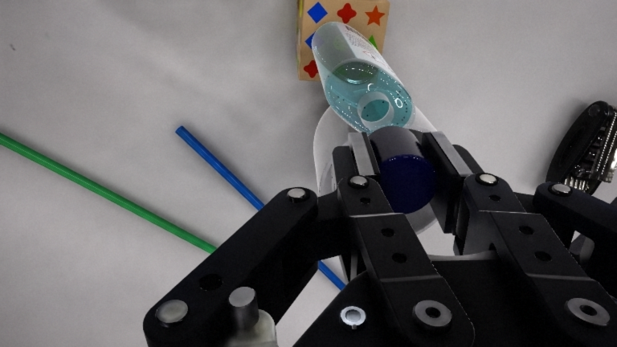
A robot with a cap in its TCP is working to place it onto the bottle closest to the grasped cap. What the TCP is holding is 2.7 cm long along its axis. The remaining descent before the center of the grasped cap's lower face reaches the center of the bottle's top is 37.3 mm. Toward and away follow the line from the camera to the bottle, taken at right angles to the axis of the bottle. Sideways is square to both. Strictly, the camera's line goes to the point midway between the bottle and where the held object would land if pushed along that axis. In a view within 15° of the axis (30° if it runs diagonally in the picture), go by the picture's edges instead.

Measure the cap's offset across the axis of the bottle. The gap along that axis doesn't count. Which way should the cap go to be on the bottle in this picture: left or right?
right
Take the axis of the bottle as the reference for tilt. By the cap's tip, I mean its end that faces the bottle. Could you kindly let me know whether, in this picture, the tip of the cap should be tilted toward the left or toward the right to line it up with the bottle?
The tip should be tilted toward the left.
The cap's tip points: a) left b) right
b
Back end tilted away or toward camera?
toward
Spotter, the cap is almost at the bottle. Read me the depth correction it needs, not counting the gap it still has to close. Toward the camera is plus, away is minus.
+3.2 mm
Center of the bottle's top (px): (373, 107)
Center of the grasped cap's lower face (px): (389, 152)
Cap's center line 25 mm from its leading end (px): (402, 184)
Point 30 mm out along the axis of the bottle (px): (388, 135)
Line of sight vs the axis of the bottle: 26°
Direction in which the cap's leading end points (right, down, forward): [-0.02, -0.49, 0.87]
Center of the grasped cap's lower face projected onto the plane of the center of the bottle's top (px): (370, 115)
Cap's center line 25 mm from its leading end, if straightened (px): (406, 186)
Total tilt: 4°
